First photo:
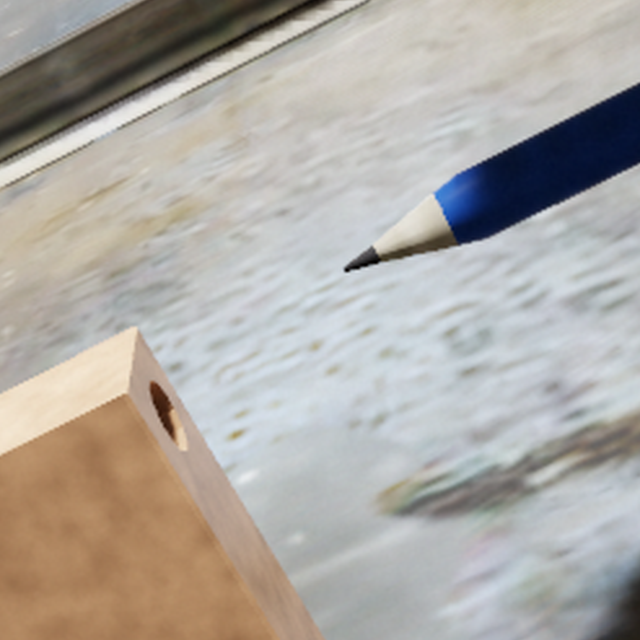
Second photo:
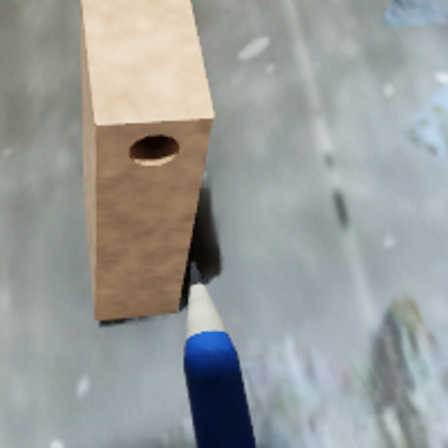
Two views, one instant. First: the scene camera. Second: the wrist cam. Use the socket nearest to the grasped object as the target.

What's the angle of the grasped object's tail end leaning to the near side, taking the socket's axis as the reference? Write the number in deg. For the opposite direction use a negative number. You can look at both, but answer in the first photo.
-1
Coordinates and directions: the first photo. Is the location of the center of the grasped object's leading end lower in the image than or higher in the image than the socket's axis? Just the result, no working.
higher
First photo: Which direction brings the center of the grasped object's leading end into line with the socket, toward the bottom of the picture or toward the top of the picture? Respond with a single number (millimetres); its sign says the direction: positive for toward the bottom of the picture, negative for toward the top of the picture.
6
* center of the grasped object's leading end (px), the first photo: [343, 270]
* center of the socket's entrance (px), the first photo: [168, 415]
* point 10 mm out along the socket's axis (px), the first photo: [249, 375]
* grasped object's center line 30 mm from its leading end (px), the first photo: [602, 142]
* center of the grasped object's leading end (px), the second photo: [192, 262]
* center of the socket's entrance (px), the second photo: [154, 150]
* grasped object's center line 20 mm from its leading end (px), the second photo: [217, 396]
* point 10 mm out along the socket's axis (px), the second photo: [162, 201]
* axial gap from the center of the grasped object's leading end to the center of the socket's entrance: 24 mm
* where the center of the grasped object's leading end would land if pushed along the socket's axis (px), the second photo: [170, 131]
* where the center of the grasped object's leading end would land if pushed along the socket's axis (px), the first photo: [146, 369]
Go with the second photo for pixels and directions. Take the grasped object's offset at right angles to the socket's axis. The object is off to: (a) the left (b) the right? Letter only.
b
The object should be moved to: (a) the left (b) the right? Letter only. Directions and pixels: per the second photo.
a
